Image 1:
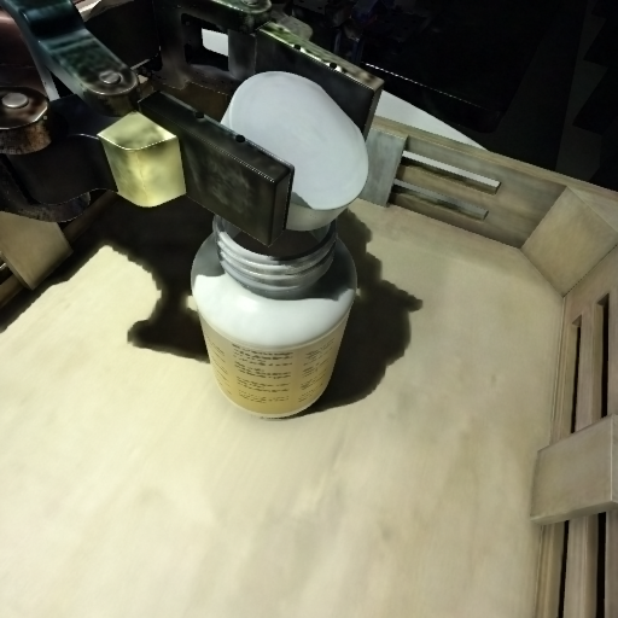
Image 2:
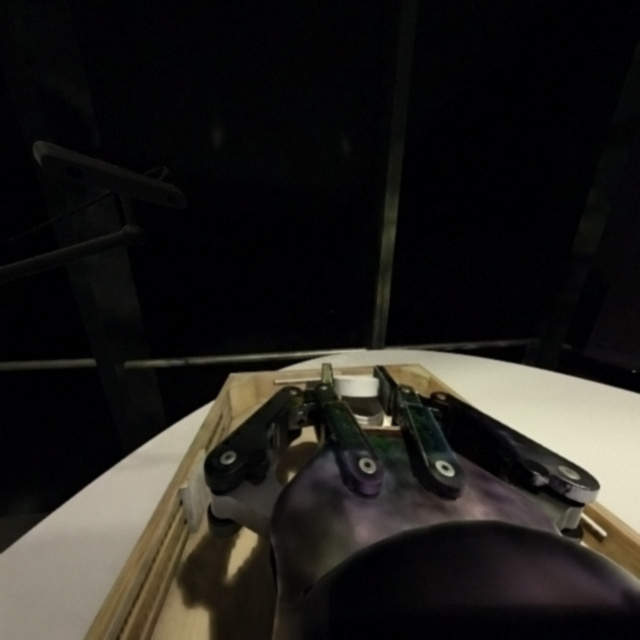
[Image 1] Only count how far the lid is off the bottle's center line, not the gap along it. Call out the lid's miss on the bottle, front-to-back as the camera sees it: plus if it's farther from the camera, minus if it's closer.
+8.5 mm
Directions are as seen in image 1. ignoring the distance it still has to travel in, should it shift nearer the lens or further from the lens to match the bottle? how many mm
nearer the lens, 8.5 mm
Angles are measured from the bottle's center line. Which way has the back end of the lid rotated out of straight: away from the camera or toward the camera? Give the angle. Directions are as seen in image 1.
Toward the camera, 16°
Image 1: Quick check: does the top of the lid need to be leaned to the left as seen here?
Yes.
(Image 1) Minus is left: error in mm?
1.9 mm
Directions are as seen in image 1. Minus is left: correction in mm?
-1.9 mm
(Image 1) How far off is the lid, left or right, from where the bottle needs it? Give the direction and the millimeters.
1.9 mm right
